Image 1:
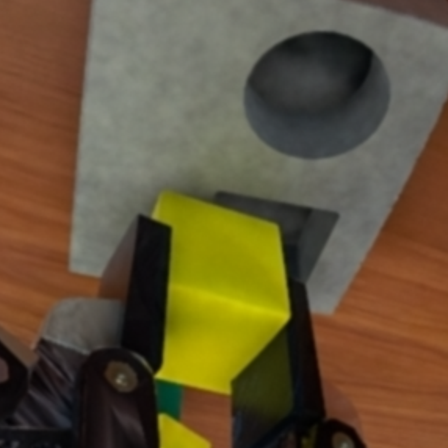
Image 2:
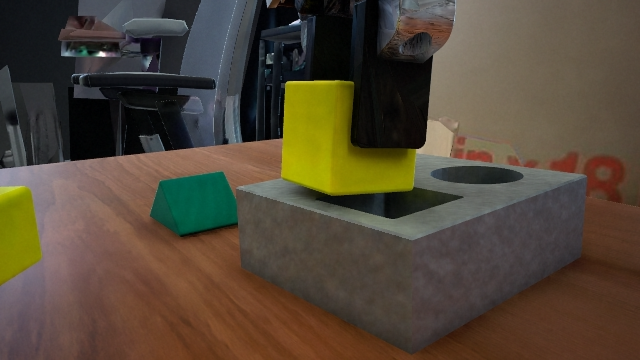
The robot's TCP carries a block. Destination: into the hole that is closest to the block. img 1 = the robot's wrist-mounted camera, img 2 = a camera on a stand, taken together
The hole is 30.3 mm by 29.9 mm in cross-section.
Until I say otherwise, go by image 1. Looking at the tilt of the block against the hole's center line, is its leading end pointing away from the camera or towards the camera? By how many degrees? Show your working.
If it were straight, the block would be seen about 46° from end-on
It's seen about 40° from end-on
Its tail end leans 46 - 40 = 6° towards the camera, so its leading end points away from the camera
Answer: away, 6°

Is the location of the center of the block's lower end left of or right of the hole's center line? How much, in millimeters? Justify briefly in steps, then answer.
Leading end at [200, 251], hole at [262, 247]
Gap along the axis ≈ 1.9 mm
Pushed straight in, it lands at [200, 245]
Its miss has a component of 61.6 px left
Scale that way ≈ 4.13 px/mm
Offset = 61.6 / 4.13 = 14.9 mm
Answer: left, 14.9 mm

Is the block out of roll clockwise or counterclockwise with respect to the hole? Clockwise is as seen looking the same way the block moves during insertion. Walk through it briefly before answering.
Across its leading end, its midline runs from [143, 234] to [254, 266]
Matched to the hole, that would run from [141, 240] to [257, 260]
So it's rolled about 9° clockwise
Answer: clockwise

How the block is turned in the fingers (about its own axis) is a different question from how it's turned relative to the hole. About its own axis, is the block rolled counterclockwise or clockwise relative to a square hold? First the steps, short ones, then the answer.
Across its leading end, its midline runs from [143, 234] to [254, 266]
Square in the fingers, that would run from [146, 227] to [250, 272]
So it's rolled about 8° counterclockwise
Answer: counterclockwise
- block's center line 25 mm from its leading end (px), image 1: [197, 328]
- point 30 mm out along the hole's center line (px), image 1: [265, 350]
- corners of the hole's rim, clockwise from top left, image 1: [215, 189], [341, 212], [300, 295], [189, 277]
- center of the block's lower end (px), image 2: [345, 185]
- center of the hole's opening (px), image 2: [388, 198]
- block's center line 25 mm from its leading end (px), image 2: [350, 100]
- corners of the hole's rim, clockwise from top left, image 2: [313, 199], [385, 181], [465, 196], [392, 220]
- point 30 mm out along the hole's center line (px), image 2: [387, 89]
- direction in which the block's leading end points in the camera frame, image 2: [-0.05, 0.99, 0.15]
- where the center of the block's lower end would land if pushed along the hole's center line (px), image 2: [345, 191]
